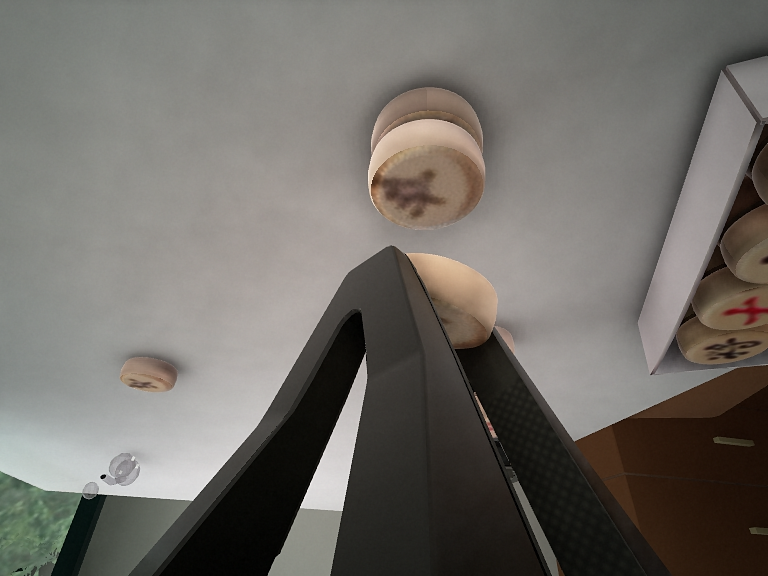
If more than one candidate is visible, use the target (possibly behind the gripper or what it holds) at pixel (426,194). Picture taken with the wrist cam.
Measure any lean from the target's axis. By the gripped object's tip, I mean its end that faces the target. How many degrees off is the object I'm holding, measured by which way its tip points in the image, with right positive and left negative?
17°
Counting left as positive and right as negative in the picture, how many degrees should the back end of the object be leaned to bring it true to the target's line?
-17°
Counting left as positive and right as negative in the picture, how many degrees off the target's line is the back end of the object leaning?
17°
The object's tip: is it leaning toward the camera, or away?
toward
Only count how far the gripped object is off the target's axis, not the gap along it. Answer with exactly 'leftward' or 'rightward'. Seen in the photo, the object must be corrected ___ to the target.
leftward
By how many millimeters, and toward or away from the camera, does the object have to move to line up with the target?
8.5 mm toward the camera.
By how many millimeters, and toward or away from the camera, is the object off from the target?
8.5 mm away from the camera.
